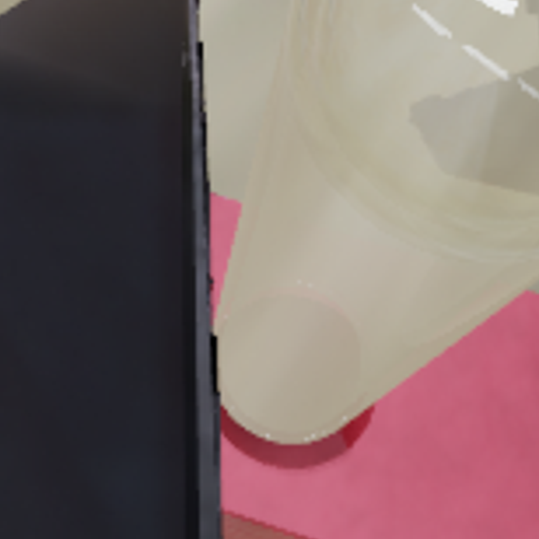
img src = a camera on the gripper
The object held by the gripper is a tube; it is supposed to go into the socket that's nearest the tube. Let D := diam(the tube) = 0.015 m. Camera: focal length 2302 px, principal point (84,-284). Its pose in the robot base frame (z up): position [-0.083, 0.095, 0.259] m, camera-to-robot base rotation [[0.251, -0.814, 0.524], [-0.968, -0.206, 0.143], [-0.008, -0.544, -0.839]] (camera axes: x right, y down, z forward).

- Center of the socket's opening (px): (289,380)
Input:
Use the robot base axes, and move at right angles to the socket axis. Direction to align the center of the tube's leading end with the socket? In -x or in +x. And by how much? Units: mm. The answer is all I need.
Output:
-x, 1 mm
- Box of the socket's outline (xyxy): [202, 295, 377, 468]
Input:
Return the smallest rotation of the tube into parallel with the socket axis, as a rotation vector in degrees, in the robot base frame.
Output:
[-2, 13, 0]
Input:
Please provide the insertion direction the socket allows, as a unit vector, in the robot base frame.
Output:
[0.00, 0.00, -1.00]
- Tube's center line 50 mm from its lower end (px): (323,308)
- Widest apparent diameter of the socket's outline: 178 px
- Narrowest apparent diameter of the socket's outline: 169 px
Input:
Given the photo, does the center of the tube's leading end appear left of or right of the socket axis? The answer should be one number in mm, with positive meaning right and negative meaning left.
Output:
0
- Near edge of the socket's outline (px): (271,466)
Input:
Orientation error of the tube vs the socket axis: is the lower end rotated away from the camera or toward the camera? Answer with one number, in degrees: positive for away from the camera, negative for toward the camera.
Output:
13
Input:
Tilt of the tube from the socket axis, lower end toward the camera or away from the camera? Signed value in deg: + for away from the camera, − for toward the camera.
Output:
13
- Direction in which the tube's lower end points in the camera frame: [0.04, 0.33, 0.94]
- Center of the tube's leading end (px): (290,358)
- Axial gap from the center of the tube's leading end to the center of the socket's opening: 4 mm
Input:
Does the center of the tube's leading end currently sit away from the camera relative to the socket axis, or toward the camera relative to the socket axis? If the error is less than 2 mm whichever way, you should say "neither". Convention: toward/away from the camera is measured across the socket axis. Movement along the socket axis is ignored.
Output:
neither
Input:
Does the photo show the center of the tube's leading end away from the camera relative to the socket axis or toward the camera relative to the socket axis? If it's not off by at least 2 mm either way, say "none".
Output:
none
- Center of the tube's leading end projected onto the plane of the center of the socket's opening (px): (287,373)
